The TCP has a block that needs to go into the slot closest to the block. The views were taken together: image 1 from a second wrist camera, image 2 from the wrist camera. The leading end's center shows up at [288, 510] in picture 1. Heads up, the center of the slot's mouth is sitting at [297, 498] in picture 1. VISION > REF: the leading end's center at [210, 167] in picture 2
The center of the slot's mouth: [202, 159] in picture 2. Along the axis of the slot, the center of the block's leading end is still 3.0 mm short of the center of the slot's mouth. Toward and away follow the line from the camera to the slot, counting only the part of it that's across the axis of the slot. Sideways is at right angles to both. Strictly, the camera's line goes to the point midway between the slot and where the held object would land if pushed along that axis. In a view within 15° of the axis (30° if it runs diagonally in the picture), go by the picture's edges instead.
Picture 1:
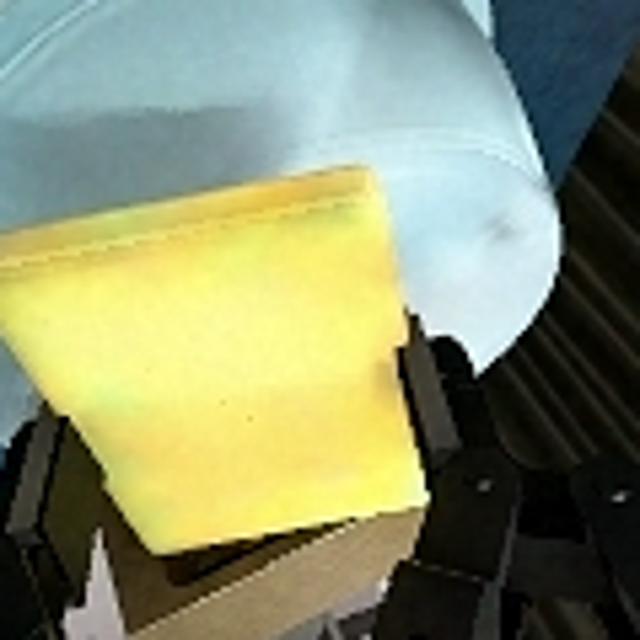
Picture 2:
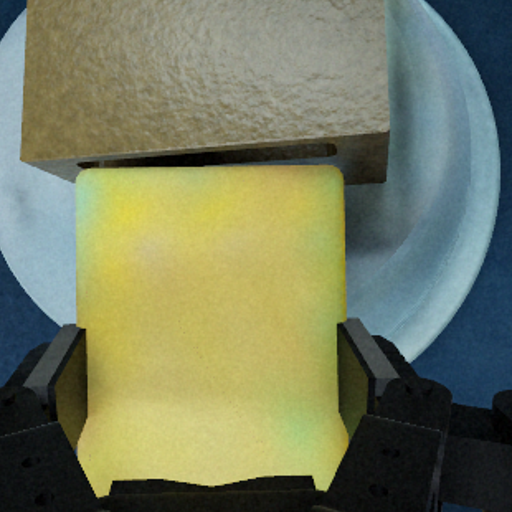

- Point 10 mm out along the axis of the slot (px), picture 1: [291, 484]
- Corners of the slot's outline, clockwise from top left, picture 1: [155, 539], [412, 411], [439, 458], [172, 593]
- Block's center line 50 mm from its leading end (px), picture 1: [243, 396]
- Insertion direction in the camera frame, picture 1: [0.19, 0.67, 0.72]
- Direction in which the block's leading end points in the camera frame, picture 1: [0.21, 0.75, 0.62]
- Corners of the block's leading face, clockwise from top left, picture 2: [77, 165], [342, 163], [333, 168], [87, 170]
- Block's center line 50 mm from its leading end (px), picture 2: [212, 354]
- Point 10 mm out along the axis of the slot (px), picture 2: [202, 195]
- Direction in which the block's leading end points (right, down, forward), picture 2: [-0.01, -1.00, 0.01]
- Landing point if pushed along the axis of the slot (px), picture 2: [210, 156]
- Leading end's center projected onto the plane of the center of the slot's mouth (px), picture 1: [290, 514]
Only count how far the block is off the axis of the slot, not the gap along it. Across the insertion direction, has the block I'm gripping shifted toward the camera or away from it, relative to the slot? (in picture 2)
It has shifted toward the camera.
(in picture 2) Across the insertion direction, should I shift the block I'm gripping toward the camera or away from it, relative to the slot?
I should shift it away from the camera.
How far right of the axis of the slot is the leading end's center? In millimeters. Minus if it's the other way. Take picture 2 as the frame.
+2.1
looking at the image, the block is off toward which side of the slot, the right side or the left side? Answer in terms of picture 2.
the right side
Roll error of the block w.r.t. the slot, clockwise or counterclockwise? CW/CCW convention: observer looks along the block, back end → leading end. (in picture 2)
Clockwise
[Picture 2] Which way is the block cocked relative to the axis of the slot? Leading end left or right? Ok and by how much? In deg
0 deg
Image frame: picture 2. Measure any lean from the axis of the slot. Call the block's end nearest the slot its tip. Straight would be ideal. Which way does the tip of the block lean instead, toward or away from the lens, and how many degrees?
Toward the lens, 8°
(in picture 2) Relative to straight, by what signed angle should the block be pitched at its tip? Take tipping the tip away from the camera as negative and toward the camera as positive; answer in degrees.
-8°
